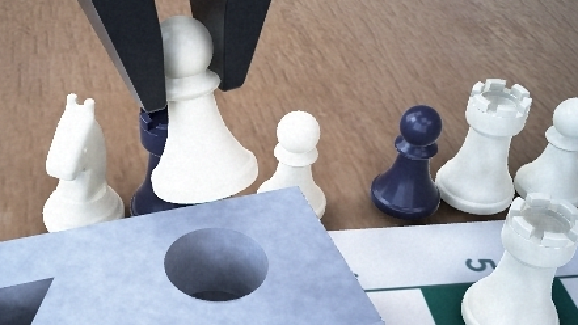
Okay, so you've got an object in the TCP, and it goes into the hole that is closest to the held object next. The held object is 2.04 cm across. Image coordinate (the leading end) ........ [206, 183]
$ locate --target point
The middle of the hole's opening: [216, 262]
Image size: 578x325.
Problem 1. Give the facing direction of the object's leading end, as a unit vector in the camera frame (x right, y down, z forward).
[0.17, 0.90, 0.40]
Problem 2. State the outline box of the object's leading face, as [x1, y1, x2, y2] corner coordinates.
[154, 161, 259, 207]
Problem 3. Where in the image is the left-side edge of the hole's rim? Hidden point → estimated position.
[164, 261]
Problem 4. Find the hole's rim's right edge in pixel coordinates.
[268, 264]
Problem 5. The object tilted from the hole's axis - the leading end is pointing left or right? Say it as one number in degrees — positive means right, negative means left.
11.5
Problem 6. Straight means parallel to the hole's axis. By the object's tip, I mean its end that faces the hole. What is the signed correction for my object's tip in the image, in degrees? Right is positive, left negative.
-11.5°
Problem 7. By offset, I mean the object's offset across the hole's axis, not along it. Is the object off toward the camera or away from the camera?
away from the camera
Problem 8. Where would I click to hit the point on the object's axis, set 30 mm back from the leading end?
[177, 30]
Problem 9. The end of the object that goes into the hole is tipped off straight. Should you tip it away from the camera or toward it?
away
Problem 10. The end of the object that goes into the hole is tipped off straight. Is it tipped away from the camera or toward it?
toward
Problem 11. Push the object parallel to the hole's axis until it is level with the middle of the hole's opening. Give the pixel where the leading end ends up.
[204, 253]
